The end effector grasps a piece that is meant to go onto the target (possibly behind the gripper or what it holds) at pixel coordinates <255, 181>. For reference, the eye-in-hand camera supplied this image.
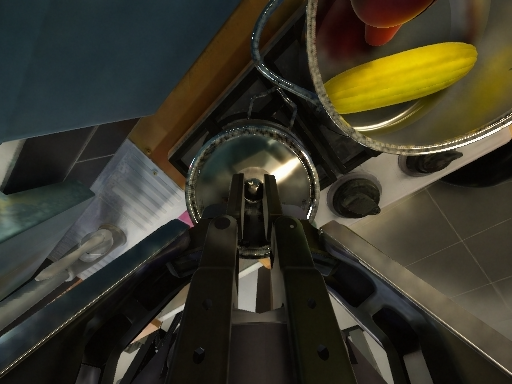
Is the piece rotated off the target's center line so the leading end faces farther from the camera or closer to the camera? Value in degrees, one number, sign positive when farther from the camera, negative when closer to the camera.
26.6
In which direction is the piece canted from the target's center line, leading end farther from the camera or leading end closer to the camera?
farther
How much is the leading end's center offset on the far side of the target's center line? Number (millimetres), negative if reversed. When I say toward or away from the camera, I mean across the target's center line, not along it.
-0.2
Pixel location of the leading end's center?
(252, 191)
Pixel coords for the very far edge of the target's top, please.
(243, 226)
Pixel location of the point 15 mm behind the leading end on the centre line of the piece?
(253, 190)
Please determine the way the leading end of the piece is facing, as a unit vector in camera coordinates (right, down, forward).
[-0.03, 0.04, 1.00]
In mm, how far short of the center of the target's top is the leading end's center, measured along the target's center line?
Unclear from this far: about 20 to 36 mm. A closer look would settle it.
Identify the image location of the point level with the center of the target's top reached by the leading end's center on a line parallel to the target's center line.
(255, 180)
